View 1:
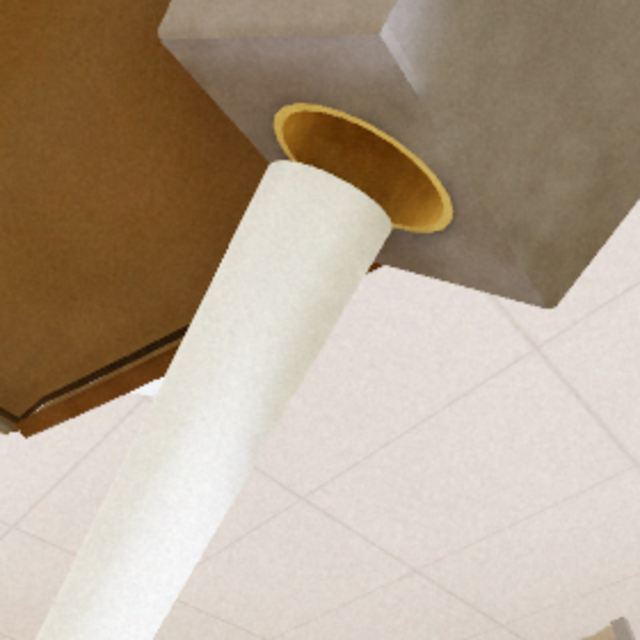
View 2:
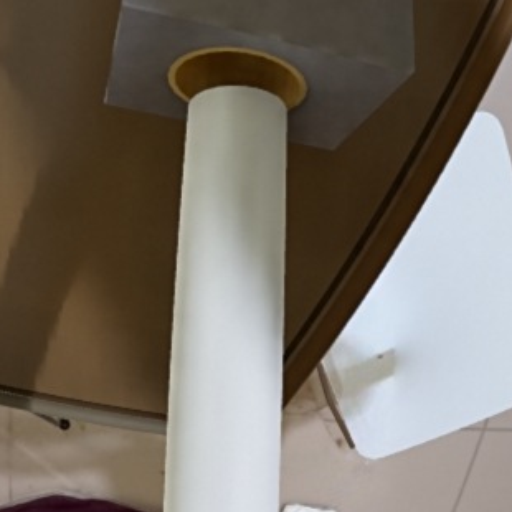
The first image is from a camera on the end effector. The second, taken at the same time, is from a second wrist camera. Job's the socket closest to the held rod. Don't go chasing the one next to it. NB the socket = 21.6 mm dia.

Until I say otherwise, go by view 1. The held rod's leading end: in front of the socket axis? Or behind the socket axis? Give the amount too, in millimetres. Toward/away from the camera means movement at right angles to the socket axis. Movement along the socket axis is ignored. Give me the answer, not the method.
3.8 mm behind

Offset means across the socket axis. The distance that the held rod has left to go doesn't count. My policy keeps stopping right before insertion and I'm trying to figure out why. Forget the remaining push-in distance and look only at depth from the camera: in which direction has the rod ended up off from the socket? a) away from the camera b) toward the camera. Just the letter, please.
a

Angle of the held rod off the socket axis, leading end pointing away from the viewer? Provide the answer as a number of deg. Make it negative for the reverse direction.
-1

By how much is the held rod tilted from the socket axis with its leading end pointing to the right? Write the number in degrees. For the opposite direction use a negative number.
-3

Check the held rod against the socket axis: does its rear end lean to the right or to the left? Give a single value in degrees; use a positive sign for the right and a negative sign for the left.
3

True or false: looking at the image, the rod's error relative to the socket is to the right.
False

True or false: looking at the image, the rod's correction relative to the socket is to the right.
True
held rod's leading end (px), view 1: (329, 199)
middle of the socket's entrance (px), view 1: (360, 172)
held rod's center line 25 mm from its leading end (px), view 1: (222, 397)
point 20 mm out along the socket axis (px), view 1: (258, 341)
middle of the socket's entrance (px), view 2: (236, 85)
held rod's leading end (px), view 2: (237, 110)
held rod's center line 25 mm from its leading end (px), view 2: (231, 248)
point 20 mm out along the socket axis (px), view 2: (224, 194)
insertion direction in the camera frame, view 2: [0.09, -0.92, 0.37]
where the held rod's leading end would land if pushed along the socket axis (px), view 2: (239, 96)
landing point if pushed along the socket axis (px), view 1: (343, 176)

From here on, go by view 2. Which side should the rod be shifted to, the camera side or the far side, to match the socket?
The camera side, 4.0 mm.

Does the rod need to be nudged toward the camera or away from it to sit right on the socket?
Toward it
